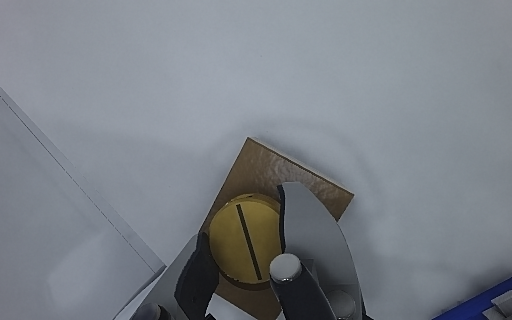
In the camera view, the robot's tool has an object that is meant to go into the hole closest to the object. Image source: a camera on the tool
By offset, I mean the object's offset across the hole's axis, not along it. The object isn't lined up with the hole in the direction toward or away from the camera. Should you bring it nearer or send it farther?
Farther
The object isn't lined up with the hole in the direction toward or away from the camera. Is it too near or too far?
Too near
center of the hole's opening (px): [250, 253]
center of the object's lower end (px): [253, 230]
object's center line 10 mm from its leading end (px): [250, 237]
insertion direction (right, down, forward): [0.15, -0.10, 0.98]
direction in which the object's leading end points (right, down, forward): [0.12, -0.04, 0.99]
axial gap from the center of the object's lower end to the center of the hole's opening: 0.009 m
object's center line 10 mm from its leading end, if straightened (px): [250, 238]
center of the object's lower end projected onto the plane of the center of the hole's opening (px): [256, 224]
